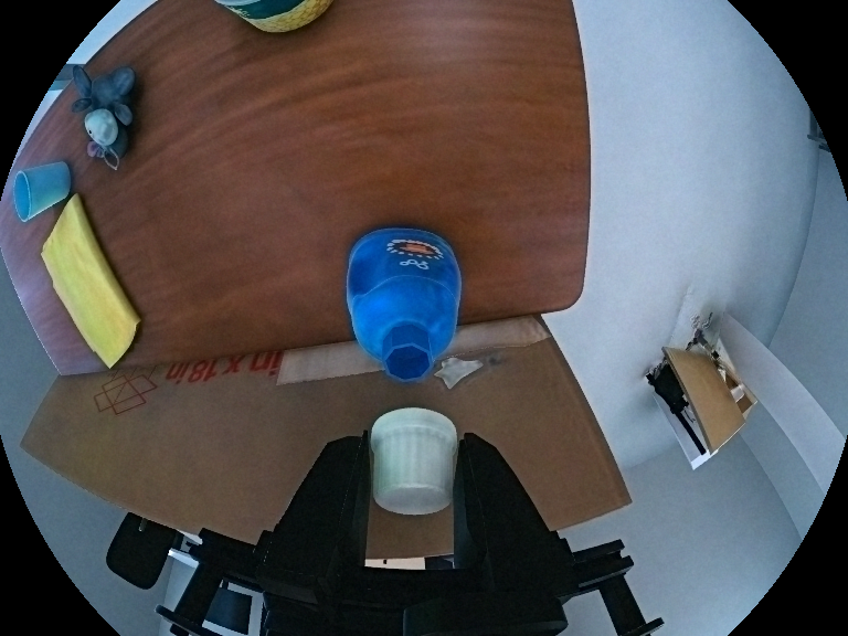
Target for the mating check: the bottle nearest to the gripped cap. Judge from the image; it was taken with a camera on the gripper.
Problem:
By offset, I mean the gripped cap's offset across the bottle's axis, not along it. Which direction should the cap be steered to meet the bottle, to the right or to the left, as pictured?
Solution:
It should be steered to the left.
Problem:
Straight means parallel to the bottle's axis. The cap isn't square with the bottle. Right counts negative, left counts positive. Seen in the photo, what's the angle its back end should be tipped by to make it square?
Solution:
-3.6°
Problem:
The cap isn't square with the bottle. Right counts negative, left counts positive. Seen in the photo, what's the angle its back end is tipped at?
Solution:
3.6°
